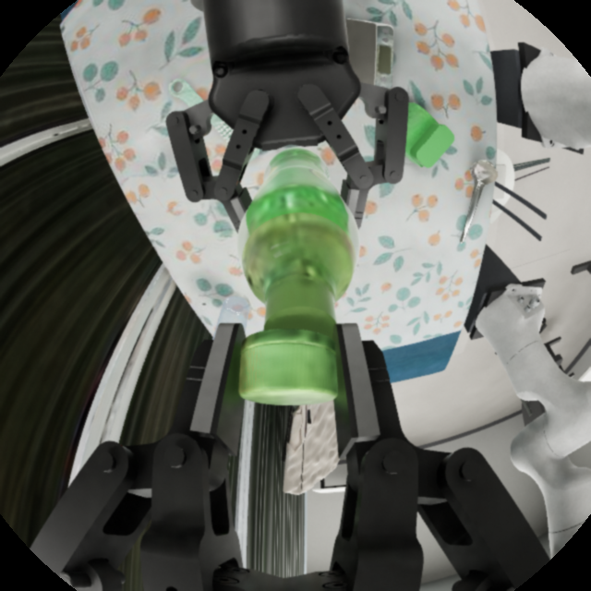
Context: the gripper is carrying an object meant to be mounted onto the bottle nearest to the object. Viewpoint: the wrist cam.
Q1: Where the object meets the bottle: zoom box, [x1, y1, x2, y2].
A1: [200, 290, 370, 460]
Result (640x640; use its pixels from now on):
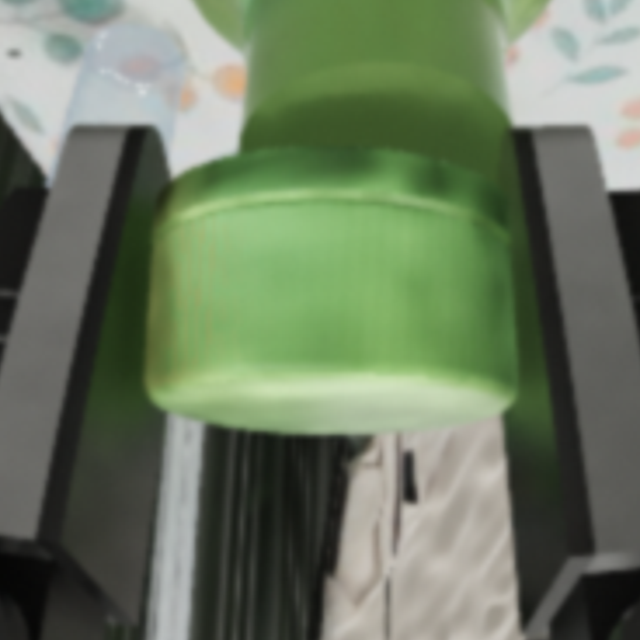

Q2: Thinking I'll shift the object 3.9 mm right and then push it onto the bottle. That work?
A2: Not yet. Tilt the object's rear end 16° to the near side, pivoting on its leading end. Then make that move, and push it straight on.

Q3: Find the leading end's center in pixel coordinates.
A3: x=332, y=218

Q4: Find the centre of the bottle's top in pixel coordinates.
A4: x=378, y=163

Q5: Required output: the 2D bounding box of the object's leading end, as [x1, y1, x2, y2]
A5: [155, 143, 511, 271]

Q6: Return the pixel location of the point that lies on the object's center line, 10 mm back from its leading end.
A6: x=331, y=331

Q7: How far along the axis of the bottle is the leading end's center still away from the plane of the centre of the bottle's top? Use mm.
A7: 6.1 mm

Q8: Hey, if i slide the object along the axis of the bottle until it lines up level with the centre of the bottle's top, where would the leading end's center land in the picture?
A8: x=334, y=164

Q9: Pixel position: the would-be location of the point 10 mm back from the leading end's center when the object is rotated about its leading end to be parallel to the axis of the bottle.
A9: x=330, y=318
